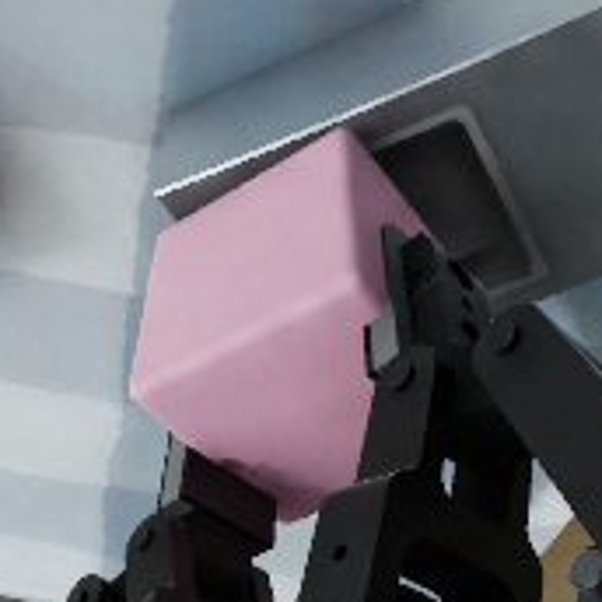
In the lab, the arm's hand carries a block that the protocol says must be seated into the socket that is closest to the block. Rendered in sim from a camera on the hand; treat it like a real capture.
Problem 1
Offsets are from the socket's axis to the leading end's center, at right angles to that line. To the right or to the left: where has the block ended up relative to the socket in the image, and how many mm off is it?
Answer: To the left, 18.1 mm
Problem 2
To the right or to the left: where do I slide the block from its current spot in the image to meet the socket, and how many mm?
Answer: To the right, 18.1 mm
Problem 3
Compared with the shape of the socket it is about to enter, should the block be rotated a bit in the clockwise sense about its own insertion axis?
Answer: Yes
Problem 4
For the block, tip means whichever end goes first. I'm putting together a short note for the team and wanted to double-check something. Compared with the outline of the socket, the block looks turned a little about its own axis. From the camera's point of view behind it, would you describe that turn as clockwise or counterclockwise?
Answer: Counterclockwise
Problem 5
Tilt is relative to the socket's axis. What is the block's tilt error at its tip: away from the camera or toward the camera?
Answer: The tip is off by 6° away from the camera.
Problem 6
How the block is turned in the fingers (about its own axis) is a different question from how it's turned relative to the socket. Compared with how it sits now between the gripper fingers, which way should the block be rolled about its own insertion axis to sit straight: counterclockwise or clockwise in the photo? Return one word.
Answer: counterclockwise
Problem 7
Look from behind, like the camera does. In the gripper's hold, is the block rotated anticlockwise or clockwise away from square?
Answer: It's rotated clockwise by 10 degrees.
